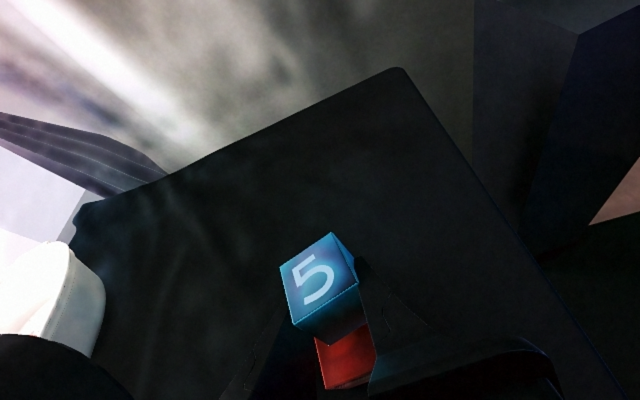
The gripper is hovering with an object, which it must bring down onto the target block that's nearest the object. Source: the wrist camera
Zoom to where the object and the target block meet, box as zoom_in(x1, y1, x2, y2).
zoom_in(250, 100, 550, 400)
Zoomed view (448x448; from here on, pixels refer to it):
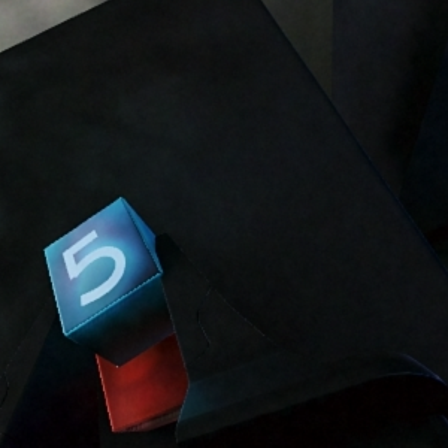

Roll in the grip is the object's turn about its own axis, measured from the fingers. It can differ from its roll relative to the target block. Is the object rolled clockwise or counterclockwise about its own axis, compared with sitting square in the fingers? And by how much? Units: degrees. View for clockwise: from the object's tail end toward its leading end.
10.8° counterclockwise

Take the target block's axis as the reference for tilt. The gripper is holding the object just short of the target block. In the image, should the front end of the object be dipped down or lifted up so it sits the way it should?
up

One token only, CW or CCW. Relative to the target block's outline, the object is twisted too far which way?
CCW

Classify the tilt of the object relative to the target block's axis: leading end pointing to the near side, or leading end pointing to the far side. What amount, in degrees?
8.3° to the near side

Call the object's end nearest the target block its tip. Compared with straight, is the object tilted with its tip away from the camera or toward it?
It's tilted with its tip toward the camera.

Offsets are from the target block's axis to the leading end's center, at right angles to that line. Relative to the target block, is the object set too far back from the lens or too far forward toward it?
Too far back from the lens, 5 mm.

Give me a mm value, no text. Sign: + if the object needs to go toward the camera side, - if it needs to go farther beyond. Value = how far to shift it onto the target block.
5

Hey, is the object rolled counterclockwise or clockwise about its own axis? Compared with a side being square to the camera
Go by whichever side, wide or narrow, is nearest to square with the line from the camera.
Clockwise
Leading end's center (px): (141, 300)
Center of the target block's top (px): (141, 361)
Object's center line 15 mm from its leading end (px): (120, 281)
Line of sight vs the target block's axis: 21.3°
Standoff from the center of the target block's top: 5 mm
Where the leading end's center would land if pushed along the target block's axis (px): (147, 303)
